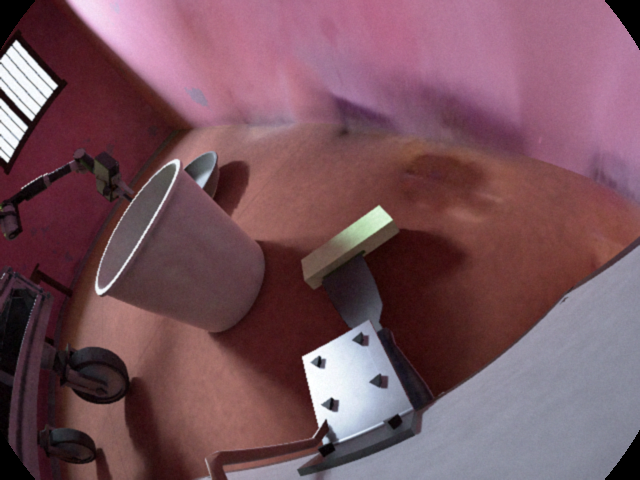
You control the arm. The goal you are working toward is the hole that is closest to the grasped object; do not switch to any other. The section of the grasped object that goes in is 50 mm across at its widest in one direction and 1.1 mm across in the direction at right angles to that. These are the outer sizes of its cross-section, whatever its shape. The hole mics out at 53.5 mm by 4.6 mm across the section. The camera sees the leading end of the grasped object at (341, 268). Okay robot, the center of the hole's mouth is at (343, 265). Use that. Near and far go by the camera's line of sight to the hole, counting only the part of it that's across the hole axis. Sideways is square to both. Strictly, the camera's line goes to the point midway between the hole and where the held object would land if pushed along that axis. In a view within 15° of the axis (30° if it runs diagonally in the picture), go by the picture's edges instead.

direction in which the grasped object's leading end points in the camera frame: [-0.23, -0.49, 0.84]
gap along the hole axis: 4.8 mm
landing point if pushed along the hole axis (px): (340, 265)

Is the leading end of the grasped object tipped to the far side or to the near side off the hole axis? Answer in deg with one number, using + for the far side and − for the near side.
-4

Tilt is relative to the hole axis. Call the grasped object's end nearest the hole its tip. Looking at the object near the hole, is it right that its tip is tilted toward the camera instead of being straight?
Yes

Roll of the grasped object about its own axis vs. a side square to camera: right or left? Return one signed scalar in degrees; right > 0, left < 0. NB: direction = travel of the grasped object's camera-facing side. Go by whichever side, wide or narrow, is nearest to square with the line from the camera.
-10

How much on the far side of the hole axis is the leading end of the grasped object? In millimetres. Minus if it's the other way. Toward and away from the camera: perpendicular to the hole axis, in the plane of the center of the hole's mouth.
-1.2

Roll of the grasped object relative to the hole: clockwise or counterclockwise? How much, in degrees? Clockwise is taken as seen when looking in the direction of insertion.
1° clockwise

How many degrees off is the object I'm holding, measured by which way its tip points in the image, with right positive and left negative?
-4°

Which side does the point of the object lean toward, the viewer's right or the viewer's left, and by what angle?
The viewer's left, 4°
